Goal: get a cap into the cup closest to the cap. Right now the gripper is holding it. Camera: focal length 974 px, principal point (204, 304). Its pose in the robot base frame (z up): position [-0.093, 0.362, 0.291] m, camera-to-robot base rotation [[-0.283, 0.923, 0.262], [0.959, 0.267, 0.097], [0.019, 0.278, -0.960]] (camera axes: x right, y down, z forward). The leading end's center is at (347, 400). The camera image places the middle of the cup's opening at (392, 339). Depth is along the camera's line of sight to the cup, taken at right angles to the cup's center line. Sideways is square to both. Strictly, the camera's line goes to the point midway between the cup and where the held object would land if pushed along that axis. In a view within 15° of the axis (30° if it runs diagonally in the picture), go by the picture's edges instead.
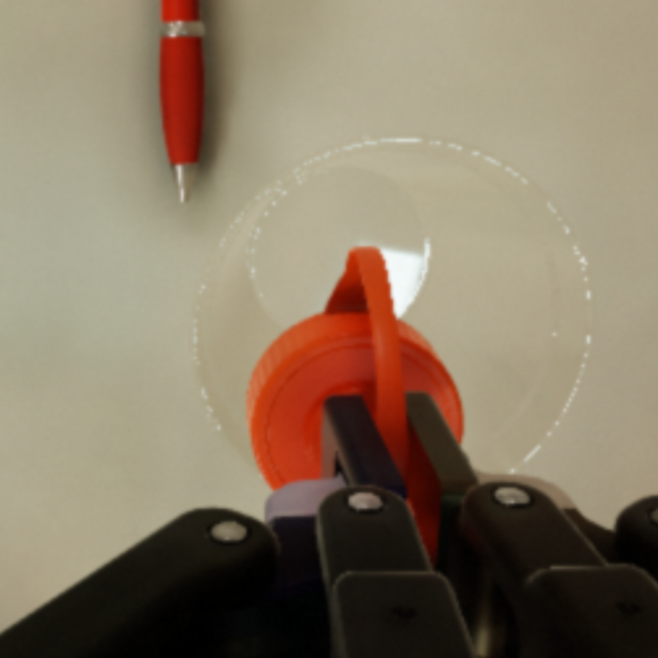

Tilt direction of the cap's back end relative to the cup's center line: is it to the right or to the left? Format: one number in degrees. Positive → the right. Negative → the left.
-0.6
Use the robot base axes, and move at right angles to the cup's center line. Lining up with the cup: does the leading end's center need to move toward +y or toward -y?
+y
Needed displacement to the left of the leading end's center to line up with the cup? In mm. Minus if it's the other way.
-14.6
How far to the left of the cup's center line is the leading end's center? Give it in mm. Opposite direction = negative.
14.6
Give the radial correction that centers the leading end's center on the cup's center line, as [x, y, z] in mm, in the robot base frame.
[-8.6, 12.1, 0.0]
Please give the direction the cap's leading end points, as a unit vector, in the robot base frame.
[-0.01, 0.00, -1.00]
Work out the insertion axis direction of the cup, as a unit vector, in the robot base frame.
[0.00, 0.00, -1.00]
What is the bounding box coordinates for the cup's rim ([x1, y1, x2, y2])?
[198, 143, 587, 513]
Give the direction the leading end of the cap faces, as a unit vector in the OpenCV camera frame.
[-0.01, -0.29, 0.96]
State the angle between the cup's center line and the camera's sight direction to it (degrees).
21.7°
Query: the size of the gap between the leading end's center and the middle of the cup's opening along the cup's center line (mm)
25.0 mm
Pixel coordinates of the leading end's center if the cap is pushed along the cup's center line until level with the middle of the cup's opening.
(330, 359)
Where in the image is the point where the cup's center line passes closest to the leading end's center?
(417, 377)
